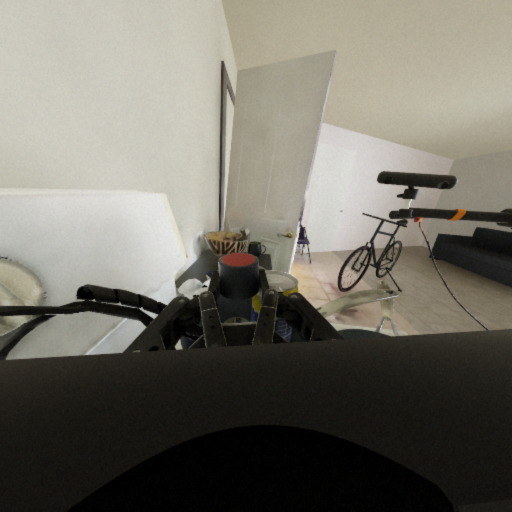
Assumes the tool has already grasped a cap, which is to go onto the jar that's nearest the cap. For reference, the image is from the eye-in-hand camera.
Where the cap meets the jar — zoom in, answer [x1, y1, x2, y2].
[200, 230, 320, 350]
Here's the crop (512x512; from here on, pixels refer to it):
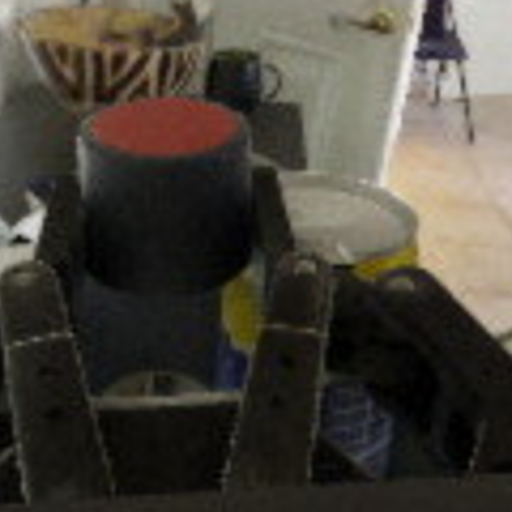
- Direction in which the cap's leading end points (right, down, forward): [-0.02, 0.93, 0.37]
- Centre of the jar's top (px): (158, 409)
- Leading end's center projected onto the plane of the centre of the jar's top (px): (158, 405)
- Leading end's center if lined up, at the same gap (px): (167, 250)
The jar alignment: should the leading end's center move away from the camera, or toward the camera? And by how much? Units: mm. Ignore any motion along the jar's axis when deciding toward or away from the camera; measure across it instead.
1.8 mm toward
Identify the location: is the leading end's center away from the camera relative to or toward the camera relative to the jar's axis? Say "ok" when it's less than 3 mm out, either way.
ok
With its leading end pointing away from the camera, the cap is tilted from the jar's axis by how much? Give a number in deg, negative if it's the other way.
3
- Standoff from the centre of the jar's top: 48.5 mm
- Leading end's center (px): (168, 247)
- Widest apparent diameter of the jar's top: 123 px
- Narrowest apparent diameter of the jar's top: 84 px
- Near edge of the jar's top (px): (155, 454)
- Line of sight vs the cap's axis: 58°
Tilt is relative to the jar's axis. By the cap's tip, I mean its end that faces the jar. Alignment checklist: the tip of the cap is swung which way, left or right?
right
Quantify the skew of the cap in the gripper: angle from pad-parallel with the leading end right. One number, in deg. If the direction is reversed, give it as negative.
0
